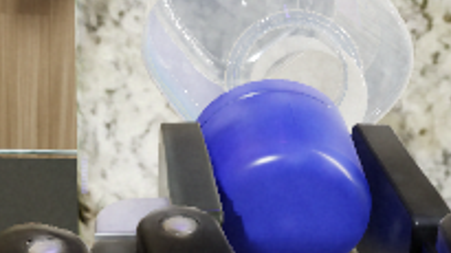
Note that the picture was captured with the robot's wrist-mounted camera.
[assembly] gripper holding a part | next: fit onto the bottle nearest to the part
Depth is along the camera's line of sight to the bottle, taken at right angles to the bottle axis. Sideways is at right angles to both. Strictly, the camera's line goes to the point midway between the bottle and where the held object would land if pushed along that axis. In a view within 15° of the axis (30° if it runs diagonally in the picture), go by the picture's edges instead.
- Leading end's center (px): [267, 145]
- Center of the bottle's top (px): [308, 99]
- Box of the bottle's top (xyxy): [249, 41, 368, 155]
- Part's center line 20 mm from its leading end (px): [285, 215]
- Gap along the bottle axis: 22.0 mm
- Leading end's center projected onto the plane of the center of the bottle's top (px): [255, 115]
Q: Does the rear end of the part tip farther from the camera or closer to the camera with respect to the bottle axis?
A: Farther
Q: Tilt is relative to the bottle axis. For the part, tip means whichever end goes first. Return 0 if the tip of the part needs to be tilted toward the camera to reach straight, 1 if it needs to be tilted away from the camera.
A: 1
